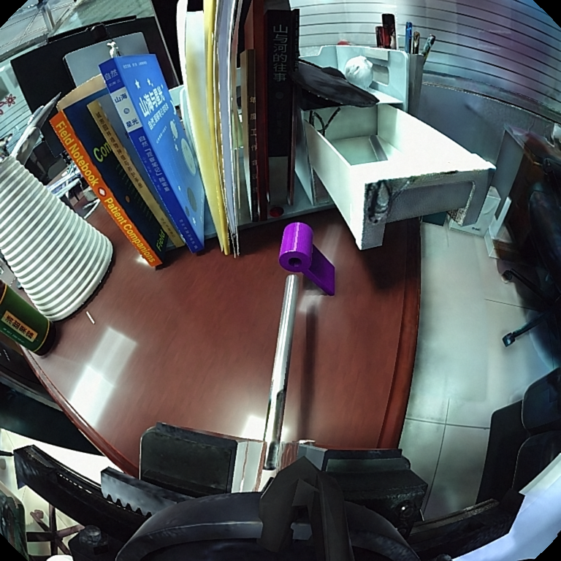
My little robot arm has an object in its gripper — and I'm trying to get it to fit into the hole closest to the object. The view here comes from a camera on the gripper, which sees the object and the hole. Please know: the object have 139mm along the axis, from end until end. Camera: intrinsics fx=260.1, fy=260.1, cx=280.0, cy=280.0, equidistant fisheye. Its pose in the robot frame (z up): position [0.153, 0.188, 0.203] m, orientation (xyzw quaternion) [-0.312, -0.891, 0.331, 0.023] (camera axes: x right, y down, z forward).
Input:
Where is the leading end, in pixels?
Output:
(293, 276)

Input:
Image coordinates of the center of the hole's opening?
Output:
(295, 262)

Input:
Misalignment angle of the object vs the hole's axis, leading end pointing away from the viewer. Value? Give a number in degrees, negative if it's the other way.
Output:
2

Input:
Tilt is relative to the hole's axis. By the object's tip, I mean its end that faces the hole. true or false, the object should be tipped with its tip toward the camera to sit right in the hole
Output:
true

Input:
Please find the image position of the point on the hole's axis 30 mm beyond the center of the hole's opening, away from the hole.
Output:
(291, 293)

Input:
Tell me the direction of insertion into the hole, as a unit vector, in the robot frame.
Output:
[-0.68, -0.73, 0.00]

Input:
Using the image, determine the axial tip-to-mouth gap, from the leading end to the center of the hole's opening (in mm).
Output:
12 mm

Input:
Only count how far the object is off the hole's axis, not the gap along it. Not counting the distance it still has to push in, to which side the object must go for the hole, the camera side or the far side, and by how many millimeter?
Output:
To the camera side, 4 mm.

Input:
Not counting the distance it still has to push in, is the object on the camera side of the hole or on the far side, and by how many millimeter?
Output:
On the far side, 4 mm.

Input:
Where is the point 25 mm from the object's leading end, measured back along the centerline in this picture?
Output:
(289, 303)

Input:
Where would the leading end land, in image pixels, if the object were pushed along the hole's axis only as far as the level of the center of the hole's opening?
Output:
(294, 265)

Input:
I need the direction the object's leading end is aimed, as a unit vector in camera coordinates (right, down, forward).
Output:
[0.12, -0.78, 0.62]

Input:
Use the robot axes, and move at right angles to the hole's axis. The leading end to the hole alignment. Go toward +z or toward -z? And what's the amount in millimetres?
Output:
+z, 4 mm

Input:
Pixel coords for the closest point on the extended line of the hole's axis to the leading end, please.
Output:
(293, 273)
